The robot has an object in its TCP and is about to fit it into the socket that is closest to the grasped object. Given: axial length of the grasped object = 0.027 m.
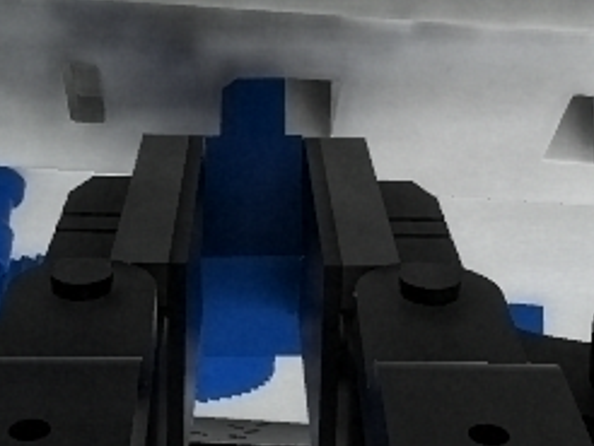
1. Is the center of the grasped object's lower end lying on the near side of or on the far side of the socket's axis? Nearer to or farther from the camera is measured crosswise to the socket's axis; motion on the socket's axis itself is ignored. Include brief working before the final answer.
Leading end at (254,120), socket at (296,112)
Gap along the axis ≈ 3.0 mm
Pushed straight in, it lands at (255,99)
Its miss has a component of 10.9 px to the near side
Scale that way ≈ 3.49 px/mm
Offset = 10.9 / 3.49 = 3.1 mm
Final answer: Near side
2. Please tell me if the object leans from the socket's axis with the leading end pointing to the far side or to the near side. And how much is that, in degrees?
13° to the far side
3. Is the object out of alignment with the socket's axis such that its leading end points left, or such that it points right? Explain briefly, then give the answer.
Leading end at (254,120)
20 mm back along its center line: (253,257)
If it were straight, that would be at (243,274)
The difference has a component of 9.4 px right
At about 8.59 px/mm, that's 9.4 / 8.59 = 1.1 mm
Its rear end leans asin(1.1 / 20) = 3° that way, so its leading end points left
Final answer: Left
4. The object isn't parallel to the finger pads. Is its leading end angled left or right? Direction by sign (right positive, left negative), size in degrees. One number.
0
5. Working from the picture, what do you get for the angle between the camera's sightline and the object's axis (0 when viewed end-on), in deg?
52
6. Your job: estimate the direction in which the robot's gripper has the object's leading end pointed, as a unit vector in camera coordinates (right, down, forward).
[-0.01, -0.70, 0.71]
